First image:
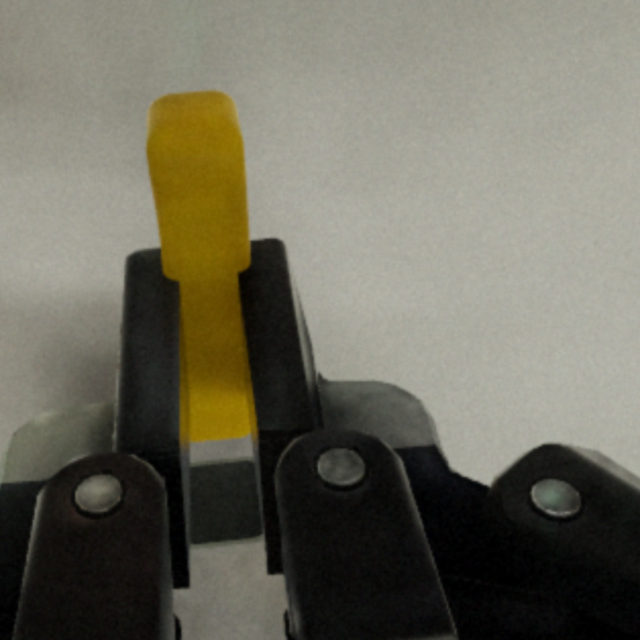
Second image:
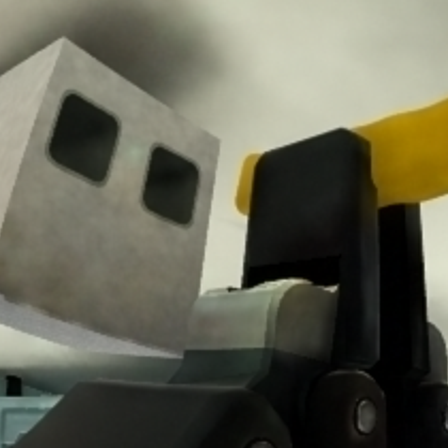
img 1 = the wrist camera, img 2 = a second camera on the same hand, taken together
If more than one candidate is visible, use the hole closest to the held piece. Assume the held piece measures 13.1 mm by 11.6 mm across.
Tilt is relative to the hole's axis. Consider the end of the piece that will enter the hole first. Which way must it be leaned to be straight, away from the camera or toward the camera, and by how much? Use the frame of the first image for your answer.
Toward the camera, 3°
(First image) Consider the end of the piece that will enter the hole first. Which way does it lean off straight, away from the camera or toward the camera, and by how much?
Away from the camera, 3°
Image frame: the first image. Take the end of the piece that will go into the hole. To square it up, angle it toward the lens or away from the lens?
Toward the lens
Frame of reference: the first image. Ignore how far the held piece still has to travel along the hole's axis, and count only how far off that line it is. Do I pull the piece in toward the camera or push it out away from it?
Push it out away from the camera, 6 mm.
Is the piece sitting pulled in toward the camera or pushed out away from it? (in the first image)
Pulled in toward the camera, 6 mm.
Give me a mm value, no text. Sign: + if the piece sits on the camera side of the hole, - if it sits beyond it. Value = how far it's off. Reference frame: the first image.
6
